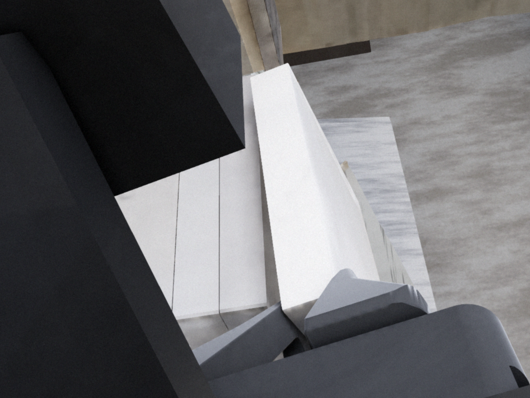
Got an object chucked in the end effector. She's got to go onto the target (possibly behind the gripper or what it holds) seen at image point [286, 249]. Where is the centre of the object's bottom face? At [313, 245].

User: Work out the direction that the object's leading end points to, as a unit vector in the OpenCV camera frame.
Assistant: [-0.93, 0.33, 0.16]

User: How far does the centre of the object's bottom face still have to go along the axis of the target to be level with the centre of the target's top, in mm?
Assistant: 12.9 mm

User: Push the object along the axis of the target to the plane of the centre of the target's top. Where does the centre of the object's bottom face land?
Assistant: [279, 251]

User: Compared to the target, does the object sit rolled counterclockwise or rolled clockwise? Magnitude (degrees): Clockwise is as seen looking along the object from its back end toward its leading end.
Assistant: Clockwise, 1 degree

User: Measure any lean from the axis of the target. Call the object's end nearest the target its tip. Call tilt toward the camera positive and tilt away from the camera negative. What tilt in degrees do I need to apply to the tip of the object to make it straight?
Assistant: +7°

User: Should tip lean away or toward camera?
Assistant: toward

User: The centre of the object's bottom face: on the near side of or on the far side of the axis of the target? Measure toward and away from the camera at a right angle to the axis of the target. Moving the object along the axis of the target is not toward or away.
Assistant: Near side

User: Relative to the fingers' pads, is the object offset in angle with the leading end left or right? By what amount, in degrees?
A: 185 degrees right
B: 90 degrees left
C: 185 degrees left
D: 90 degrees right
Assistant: B

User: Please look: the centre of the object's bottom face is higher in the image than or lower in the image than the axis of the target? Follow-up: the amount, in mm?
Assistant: Lower, 0.1 mm

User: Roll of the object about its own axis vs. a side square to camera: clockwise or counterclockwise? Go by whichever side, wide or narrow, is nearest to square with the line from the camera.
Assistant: Clockwise

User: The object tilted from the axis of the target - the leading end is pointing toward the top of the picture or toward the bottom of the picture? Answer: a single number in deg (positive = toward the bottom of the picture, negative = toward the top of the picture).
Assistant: 9

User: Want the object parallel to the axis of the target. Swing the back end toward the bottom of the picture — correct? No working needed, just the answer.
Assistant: Yes
